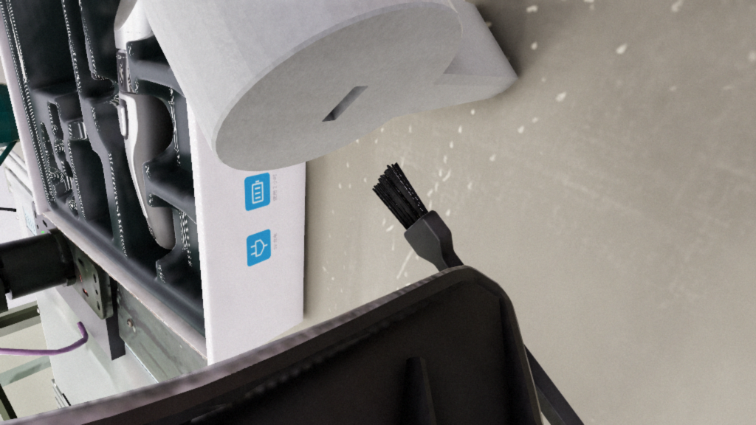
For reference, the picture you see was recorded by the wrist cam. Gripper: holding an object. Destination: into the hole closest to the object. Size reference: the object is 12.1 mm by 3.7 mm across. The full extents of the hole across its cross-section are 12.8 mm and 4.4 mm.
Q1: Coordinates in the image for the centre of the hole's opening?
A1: (344, 104)

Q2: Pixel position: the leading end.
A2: (381, 173)

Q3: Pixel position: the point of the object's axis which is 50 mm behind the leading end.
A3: (527, 370)

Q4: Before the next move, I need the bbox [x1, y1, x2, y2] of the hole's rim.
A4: [321, 85, 369, 122]

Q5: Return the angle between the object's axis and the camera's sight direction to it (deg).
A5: 79°

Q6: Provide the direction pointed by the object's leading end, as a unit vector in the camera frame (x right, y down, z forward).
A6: [-0.58, -0.80, 0.12]

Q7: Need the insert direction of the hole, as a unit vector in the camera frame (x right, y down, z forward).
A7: [-0.47, -0.88, 0.11]

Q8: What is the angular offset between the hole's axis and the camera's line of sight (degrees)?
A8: 69°

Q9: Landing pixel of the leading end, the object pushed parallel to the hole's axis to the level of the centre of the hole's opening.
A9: (346, 108)

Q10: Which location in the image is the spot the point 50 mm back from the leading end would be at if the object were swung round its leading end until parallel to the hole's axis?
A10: (497, 388)

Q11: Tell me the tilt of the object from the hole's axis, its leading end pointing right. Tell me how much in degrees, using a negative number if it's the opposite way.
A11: -8

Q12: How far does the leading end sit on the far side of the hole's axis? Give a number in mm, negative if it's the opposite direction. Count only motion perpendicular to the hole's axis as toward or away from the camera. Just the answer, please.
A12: +3

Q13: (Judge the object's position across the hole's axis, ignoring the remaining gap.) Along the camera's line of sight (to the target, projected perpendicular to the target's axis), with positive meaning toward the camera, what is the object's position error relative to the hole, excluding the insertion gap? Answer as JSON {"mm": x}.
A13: {"mm": -3}

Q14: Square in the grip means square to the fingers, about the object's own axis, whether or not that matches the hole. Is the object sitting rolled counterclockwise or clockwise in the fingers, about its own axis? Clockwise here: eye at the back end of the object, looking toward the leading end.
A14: Counterclockwise

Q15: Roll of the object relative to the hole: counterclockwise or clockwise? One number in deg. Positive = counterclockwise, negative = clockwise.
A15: +23

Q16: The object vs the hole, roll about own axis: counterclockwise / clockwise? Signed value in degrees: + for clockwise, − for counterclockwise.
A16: -23

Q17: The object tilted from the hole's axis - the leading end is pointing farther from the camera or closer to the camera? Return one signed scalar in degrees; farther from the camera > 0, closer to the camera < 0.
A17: 0

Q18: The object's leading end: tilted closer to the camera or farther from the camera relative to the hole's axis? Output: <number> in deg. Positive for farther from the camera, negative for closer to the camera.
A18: 0
